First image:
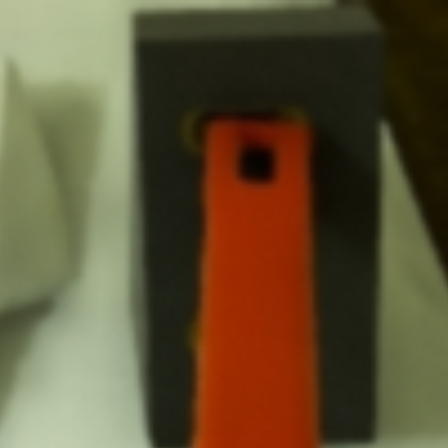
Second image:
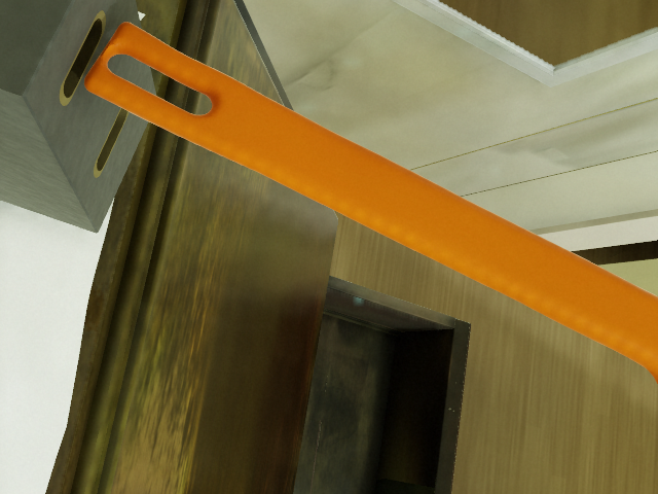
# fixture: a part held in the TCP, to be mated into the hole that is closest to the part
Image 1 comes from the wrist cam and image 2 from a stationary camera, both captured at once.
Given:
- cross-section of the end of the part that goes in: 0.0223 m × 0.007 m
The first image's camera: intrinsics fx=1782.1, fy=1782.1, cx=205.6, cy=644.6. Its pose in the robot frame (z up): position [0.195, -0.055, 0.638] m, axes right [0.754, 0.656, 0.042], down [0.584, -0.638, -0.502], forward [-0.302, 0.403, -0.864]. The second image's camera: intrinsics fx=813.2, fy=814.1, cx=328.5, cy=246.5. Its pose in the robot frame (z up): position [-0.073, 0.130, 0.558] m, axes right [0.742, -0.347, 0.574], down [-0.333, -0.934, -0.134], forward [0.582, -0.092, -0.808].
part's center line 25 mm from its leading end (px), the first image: (258, 182)
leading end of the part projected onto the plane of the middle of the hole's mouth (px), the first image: (258, 128)
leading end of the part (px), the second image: (101, 53)
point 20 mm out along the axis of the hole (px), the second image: (156, 83)

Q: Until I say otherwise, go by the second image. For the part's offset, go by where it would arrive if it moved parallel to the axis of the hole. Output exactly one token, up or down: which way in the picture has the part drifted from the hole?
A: up

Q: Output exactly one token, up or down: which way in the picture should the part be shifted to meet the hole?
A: down
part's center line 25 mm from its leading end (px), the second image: (189, 98)
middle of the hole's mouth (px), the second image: (83, 58)

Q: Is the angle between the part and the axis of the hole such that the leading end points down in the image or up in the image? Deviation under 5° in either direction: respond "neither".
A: up

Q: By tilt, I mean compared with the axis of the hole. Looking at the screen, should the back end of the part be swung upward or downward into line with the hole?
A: upward
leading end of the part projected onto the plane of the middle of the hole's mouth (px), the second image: (87, 48)
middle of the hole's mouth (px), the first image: (245, 130)
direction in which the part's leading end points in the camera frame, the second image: [-0.89, -0.45, -0.12]
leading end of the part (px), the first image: (259, 132)

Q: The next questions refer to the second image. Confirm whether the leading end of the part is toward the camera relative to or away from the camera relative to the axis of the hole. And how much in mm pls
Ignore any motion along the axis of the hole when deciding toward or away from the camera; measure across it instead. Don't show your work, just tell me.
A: 0.8 mm away

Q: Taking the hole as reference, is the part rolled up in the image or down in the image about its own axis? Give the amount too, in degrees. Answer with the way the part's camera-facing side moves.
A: 3° up

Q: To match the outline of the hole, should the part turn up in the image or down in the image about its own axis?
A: down

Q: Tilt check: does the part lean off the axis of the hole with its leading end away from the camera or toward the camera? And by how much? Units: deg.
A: 7° toward
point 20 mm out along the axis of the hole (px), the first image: (252, 153)
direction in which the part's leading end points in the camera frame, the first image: [0.03, -0.63, 0.77]

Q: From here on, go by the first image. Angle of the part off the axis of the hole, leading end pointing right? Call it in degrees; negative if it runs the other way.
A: 5

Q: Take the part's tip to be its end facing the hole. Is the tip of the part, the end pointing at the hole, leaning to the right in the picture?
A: Yes
